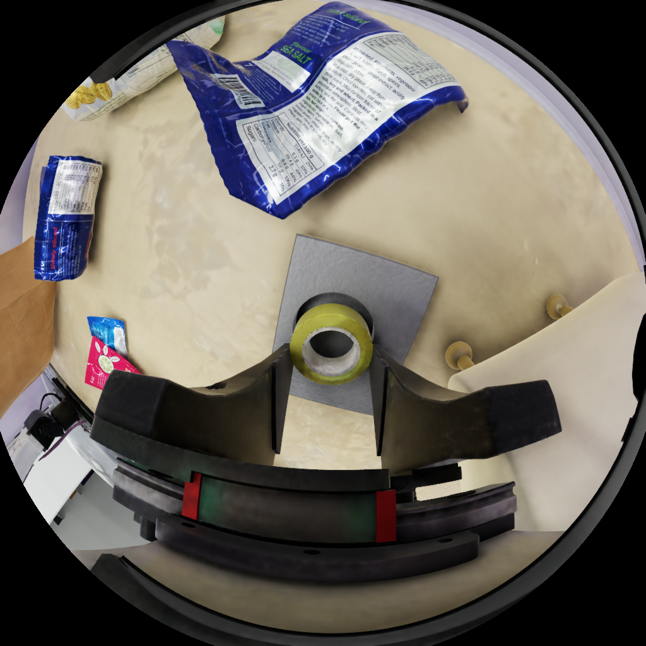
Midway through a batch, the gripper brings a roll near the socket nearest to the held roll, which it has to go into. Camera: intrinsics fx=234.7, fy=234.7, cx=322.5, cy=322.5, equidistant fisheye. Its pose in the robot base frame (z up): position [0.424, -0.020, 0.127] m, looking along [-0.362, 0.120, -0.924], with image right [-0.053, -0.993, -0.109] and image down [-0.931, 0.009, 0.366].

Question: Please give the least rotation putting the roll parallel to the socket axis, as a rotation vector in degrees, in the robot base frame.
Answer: [-3, 3, 0]
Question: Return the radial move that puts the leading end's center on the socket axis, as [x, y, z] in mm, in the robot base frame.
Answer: [3.4, -0.7, 0.0]
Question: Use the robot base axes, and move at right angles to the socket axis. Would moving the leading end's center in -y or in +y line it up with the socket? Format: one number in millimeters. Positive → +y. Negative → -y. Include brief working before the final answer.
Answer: Move right ≈ 0.1 mm, along [-0.19, -0.98, 0.00]
Move away from the camera ≈ -3.4 mm, along [-0.98, 0.19, 0.00]
y: 0.1 × -0.98 + -3.4 × 0.19 = -0.7 mm
Answer: -0.7
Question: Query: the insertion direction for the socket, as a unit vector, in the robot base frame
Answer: [0.00, 0.00, -1.00]
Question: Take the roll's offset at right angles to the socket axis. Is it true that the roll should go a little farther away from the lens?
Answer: No
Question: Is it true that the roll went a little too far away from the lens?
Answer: Yes
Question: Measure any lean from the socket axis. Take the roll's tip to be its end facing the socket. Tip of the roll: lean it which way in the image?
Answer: Right
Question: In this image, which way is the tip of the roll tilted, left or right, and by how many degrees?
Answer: Left, 4 degrees
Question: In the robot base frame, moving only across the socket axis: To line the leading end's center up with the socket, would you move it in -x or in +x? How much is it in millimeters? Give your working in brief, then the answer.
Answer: Move right ≈ 0.1 mm, along [-0.19, -0.98, 0.00]
Move away from the camera ≈ -3.4 mm, along [-0.98, 0.19, 0.00]
x: 0.1 × -0.19 + -3.4 × -0.98 = 3.3 mm
Answer: 3.3 mm +x
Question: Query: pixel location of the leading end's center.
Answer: (331, 339)
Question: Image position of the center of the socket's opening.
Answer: (332, 332)
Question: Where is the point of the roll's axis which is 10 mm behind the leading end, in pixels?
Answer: (331, 347)
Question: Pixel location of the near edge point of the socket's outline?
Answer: (339, 292)
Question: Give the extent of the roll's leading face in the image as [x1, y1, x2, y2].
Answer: [294, 303, 369, 369]
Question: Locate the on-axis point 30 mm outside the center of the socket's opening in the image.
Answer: (328, 355)
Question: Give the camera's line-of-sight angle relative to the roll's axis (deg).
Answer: 29
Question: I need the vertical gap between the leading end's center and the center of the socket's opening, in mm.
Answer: 2.7
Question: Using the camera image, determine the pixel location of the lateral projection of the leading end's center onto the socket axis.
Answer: (332, 334)
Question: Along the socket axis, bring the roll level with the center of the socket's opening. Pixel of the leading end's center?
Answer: (332, 337)
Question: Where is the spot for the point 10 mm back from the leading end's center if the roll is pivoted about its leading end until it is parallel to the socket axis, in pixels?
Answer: (330, 346)
